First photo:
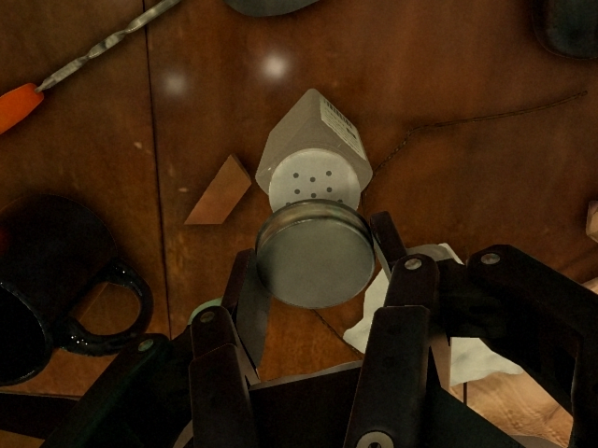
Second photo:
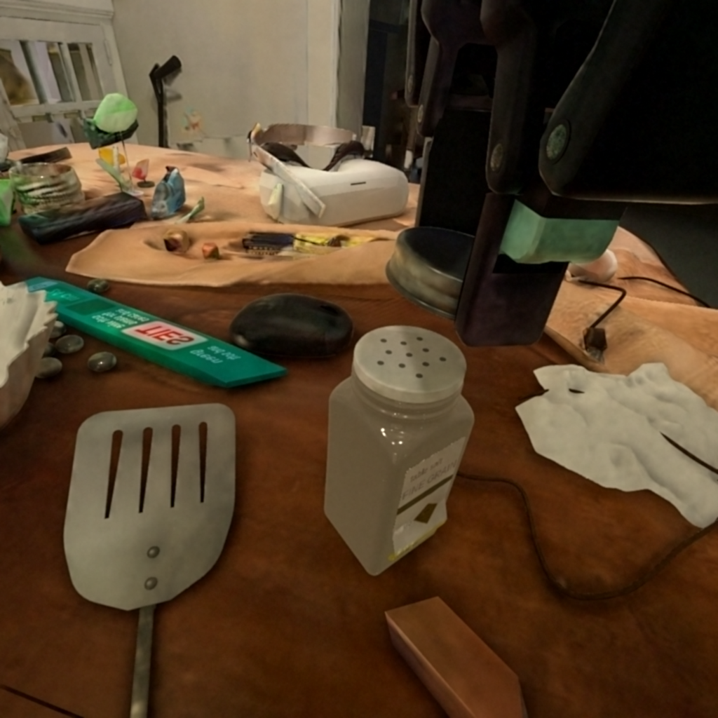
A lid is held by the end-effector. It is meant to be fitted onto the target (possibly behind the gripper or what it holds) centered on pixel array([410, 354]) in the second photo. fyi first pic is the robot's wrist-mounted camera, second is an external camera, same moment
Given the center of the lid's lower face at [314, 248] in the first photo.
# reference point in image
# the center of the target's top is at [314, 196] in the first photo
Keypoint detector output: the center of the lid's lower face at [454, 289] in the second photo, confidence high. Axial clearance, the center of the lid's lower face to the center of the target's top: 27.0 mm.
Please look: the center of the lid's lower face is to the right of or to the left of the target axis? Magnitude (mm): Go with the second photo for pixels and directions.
right, 9.9 mm
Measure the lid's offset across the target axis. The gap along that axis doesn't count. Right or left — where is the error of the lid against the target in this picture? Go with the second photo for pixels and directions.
Right
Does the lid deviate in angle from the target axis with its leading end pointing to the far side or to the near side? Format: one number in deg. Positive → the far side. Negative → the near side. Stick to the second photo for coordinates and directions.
-3
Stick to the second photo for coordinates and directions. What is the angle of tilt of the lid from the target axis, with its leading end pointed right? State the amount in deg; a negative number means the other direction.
-9
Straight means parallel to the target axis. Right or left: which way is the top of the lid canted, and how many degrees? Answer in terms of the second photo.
Right, 9 degrees
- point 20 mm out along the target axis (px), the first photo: [315, 216]
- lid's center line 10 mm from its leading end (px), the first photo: [315, 265]
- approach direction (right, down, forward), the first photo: [0.02, -0.44, 0.90]
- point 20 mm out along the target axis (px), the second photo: [419, 303]
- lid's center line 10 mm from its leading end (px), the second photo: [467, 258]
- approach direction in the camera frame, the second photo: [-0.07, 0.80, 0.60]
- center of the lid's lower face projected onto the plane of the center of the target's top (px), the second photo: [438, 359]
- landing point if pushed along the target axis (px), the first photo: [313, 217]
